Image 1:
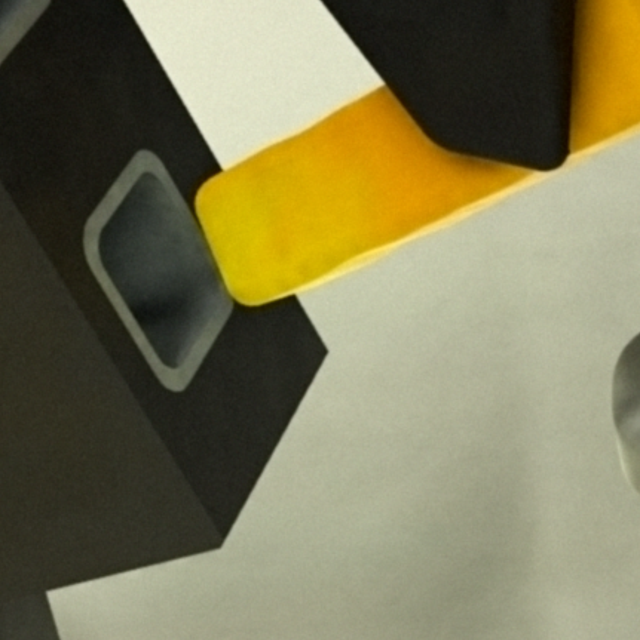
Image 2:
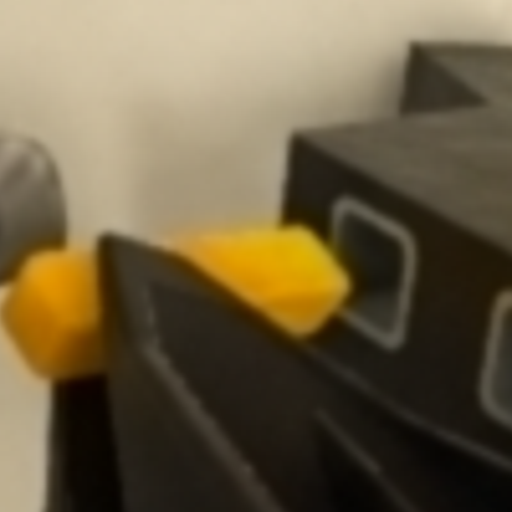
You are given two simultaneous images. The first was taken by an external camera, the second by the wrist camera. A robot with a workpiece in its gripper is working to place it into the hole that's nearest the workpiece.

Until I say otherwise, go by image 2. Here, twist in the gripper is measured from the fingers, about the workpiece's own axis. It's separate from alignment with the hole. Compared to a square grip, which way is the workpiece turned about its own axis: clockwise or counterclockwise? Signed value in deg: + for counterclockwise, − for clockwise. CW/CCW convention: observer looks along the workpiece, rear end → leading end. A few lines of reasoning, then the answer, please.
Across its leading end, its midline runs from (296, 251) to (340, 308)
Square in the fingers, that would run from (294, 254) to (342, 305)
So it's rolled about 5° clockwise
Answer: -5

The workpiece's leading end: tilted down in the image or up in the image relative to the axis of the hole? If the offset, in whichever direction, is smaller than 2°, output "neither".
neither

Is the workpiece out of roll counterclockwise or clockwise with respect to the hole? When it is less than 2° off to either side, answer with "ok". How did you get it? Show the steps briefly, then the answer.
Across its leading end, its midline runs from (296, 251) to (340, 308)
Matched to the hole, that would run from (289, 265) to (347, 294)
So it's rolled about 25° clockwise
Answer: clockwise

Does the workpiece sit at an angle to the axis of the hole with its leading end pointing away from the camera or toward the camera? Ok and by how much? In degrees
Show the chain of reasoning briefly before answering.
If it were straight, the workpiece would be seen about 54° from end-on
It's seen about 41° from end-on
Its rear end leans 54 - 41 = 13° toward the camera, so its leading end points away from the camera
Answer: away, 13°

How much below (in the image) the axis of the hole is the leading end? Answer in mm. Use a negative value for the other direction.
-0.4

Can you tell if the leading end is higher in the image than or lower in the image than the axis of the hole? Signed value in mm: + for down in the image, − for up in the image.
-0.4
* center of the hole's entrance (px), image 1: (160, 270)
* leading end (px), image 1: (239, 245)
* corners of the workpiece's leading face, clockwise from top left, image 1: (179, 199), (253, 179), (298, 290), (225, 313)
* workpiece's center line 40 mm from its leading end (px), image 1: (565, 78)
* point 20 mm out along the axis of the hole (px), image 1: (337, 211)
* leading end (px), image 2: (318, 279)
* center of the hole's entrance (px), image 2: (367, 272)
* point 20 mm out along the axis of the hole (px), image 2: (257, 294)
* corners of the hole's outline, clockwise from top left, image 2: (342, 205), (409, 243), (394, 340), (329, 298)
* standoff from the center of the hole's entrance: 9.4 mm
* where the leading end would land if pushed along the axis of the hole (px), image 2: (368, 269)
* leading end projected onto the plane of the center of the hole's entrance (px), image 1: (158, 272)
